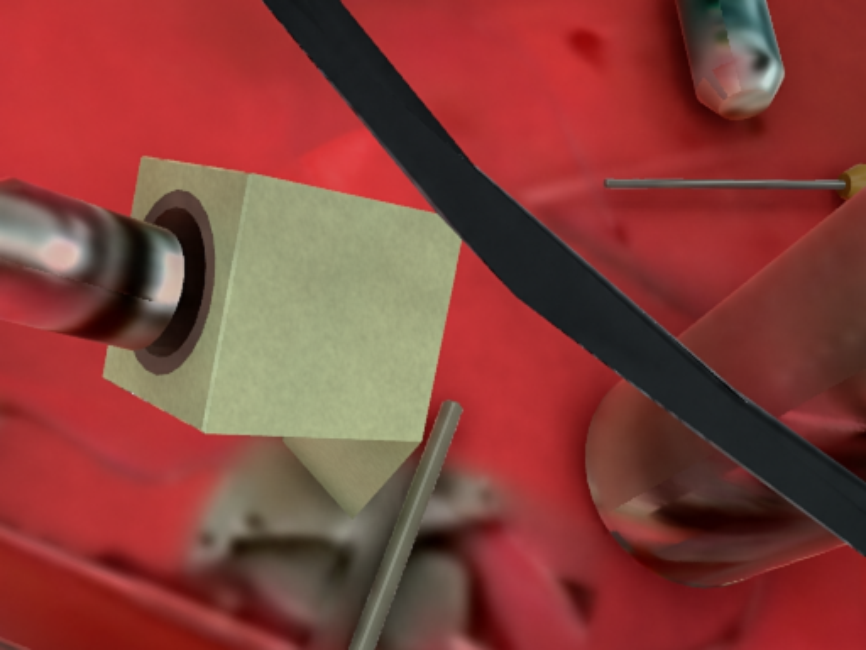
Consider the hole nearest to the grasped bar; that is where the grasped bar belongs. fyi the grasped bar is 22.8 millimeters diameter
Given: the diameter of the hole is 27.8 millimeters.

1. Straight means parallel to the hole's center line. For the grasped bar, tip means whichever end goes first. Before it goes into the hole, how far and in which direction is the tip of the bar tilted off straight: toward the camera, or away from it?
5° away from the camera
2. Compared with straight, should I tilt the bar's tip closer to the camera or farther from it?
Closer to the camera.
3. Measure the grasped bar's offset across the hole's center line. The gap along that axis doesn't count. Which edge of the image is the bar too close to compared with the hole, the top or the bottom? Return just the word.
bottom
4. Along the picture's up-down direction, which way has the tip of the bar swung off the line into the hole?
Downward
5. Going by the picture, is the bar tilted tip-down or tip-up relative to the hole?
tip-down
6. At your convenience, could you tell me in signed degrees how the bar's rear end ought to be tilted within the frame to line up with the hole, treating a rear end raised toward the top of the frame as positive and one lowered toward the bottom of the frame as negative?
-7°
